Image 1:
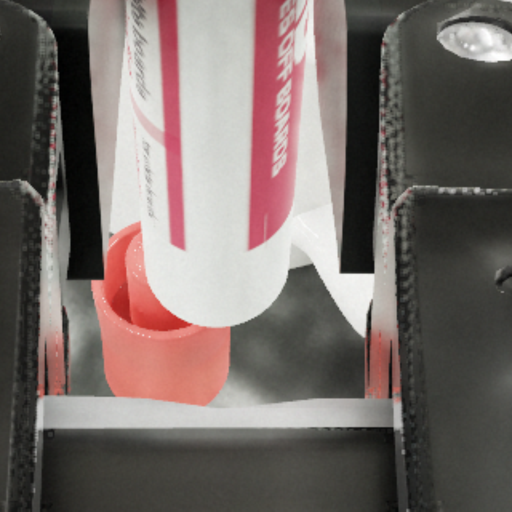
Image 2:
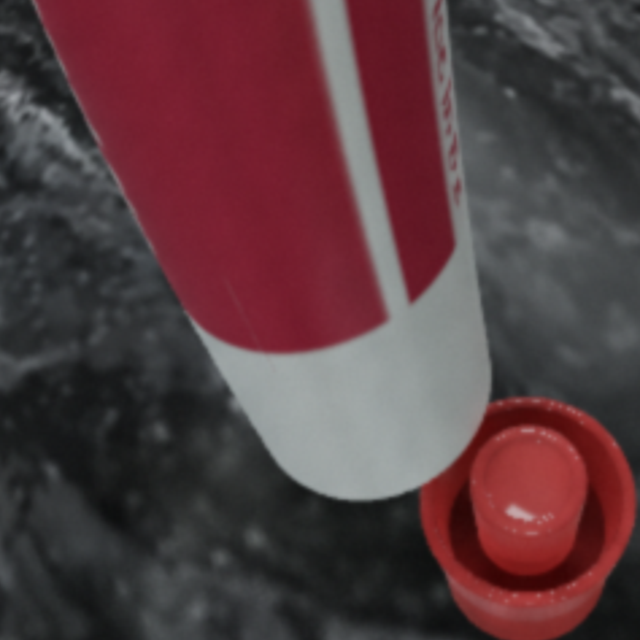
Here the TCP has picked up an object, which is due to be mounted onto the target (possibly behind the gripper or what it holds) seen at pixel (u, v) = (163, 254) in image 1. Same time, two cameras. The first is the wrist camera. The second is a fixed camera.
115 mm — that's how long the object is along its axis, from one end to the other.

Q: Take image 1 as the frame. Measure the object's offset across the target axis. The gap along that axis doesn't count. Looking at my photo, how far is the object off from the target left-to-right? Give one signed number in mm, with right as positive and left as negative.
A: +6 mm
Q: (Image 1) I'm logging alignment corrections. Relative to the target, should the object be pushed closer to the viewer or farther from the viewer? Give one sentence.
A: It should be pushed farther from the viewer.
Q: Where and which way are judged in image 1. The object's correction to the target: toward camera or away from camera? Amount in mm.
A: Away from camera, 9 mm.
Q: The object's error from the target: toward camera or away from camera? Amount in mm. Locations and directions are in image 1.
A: Toward camera, 9 mm.
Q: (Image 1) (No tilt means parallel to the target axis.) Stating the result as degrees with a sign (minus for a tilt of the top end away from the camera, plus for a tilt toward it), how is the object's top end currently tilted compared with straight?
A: +7°
